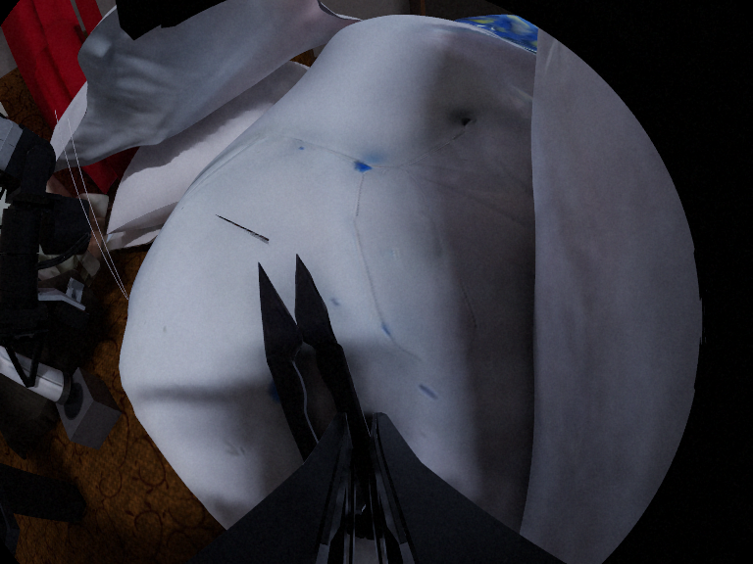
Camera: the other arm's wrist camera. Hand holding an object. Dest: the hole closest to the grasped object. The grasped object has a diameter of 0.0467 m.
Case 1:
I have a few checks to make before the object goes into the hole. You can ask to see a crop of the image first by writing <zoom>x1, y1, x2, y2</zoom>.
<zoom>10, 350, 110, 450</zoom>
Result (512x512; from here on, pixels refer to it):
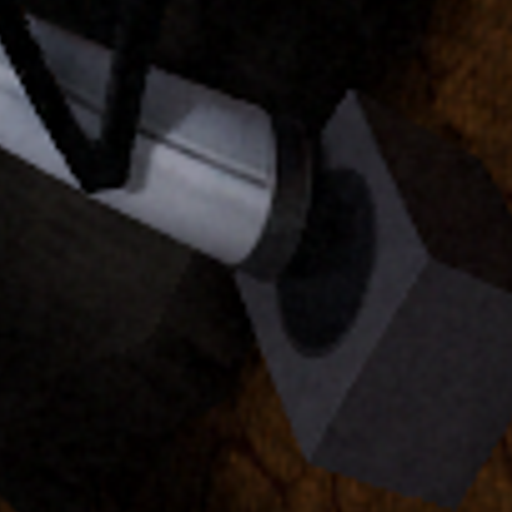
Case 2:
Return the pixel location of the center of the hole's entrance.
(325, 261)
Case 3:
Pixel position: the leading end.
(275, 198)
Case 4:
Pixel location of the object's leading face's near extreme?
(308, 214)
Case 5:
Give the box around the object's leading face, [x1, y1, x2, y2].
[241, 117, 312, 282]
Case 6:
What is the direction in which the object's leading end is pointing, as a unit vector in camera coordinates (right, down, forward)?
[0.17, 0.51, 0.85]
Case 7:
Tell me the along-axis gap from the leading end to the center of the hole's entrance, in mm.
5
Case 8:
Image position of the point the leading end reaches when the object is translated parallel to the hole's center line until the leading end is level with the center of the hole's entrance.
(289, 205)
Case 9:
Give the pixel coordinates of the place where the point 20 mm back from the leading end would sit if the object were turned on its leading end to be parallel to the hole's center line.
(220, 170)
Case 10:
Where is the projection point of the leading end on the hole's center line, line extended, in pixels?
(311, 254)
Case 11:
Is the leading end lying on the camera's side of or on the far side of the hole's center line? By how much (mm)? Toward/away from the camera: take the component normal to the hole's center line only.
Unclear from this view: probably between 20 mm to the far side and 32 mm to the far side. A closer look or another angle would help.
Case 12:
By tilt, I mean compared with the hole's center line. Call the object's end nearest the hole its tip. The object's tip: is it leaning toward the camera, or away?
toward
